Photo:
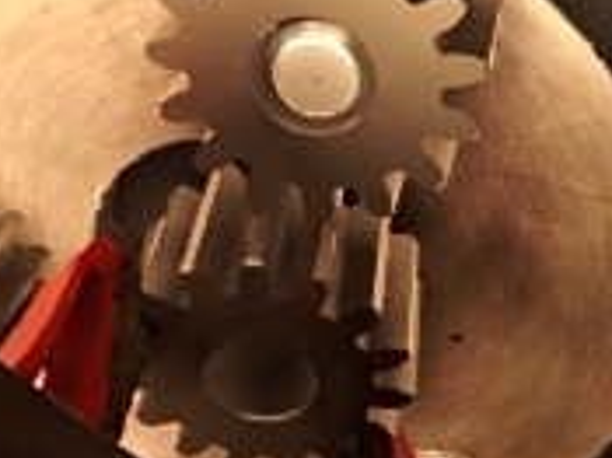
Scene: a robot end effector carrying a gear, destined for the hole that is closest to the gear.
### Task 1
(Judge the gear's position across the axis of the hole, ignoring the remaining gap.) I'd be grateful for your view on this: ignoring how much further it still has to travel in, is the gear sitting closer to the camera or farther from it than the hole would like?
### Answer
closer
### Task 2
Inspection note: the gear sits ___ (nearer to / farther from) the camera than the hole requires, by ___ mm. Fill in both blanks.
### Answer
Nearer to, 8.9 mm
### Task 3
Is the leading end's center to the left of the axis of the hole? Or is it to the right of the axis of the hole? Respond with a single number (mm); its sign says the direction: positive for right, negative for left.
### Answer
+5.7
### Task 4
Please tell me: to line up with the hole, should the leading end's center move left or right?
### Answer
Left
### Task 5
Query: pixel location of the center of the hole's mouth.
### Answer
(240, 274)
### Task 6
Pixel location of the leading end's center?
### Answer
(283, 268)
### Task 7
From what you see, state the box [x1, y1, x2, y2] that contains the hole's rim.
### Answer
[95, 139, 395, 390]
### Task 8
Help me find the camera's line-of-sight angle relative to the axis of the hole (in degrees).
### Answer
40
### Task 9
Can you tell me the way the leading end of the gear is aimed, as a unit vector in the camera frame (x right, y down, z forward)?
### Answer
[0.13, -0.38, 0.92]
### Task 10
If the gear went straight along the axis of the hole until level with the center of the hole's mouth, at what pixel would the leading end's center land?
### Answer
(290, 250)
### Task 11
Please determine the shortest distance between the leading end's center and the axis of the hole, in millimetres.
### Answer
10.5
